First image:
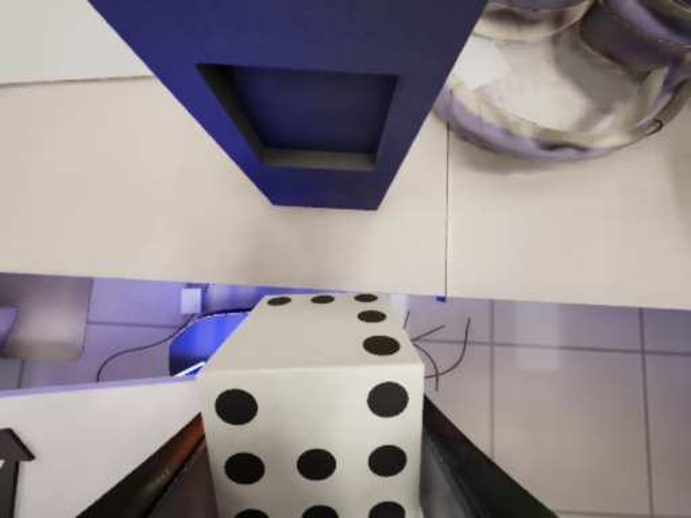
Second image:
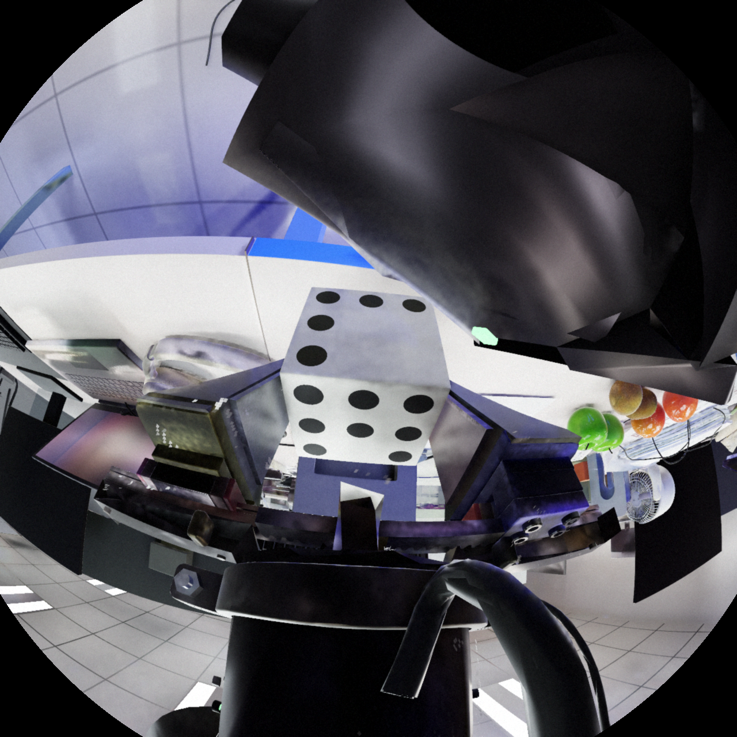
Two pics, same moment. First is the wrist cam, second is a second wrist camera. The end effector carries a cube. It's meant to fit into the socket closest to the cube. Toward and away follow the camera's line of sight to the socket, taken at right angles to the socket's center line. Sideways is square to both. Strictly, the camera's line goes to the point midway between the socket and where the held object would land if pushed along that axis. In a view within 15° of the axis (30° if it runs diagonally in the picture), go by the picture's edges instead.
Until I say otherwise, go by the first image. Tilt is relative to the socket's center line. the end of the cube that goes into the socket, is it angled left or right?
left
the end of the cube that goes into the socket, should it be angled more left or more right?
right
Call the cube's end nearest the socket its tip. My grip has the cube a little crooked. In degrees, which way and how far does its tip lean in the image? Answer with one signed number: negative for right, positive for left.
6°
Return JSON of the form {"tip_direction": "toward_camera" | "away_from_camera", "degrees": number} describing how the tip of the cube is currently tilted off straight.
{"tip_direction": "toward_camera", "degrees": 15}
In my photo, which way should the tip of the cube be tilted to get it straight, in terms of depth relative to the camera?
Away from the camera
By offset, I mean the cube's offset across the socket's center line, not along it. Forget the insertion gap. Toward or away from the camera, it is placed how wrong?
Too much toward the camera
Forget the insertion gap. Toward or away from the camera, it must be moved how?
Away from the camera
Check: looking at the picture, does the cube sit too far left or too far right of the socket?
Too far right
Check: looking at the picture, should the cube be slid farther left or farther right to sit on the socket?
Farther left
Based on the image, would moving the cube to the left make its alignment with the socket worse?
No
